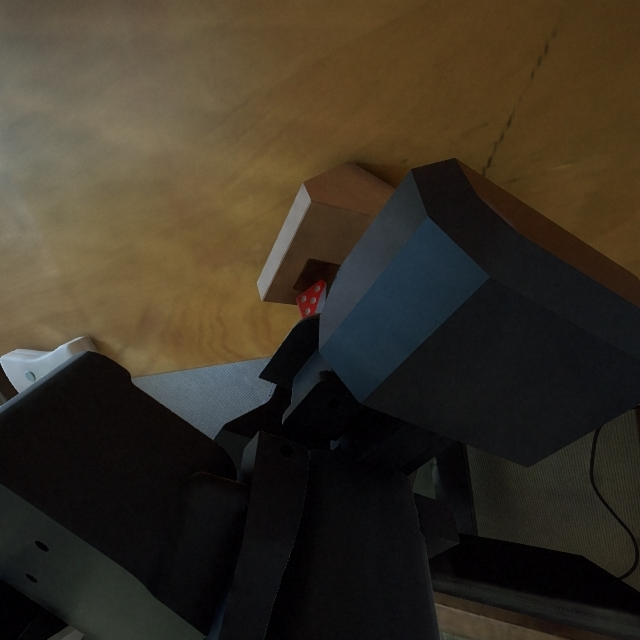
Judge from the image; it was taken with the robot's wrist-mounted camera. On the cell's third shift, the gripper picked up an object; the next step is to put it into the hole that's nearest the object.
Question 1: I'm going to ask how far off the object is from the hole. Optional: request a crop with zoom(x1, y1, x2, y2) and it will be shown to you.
zoom(270, 230, 380, 340)
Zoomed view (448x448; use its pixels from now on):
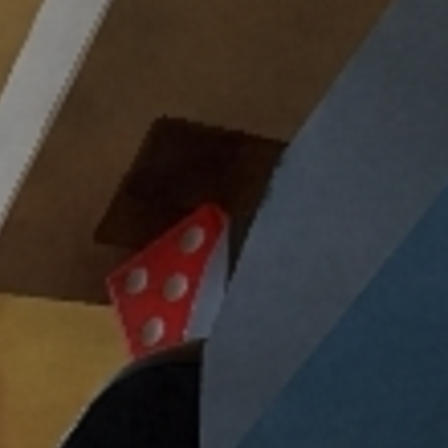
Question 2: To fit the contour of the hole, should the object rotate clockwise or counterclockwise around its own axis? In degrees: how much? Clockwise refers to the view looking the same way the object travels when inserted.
counterclockwise, 26°
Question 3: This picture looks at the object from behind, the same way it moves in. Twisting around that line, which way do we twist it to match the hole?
Counterclockwise.
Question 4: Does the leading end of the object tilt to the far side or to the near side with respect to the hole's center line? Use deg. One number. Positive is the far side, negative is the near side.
2
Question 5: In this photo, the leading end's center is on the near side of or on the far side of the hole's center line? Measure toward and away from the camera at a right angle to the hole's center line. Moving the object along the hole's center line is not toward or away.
far side
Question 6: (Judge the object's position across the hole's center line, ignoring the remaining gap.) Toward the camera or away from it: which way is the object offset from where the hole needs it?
Away
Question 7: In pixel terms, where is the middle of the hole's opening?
(193, 193)
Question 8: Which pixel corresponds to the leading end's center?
(193, 268)
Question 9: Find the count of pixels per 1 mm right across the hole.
9.3
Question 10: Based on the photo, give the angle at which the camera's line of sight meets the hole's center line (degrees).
47°
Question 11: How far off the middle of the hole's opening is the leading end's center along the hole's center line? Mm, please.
2 mm
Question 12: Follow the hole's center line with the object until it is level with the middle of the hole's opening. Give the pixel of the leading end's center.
(188, 255)
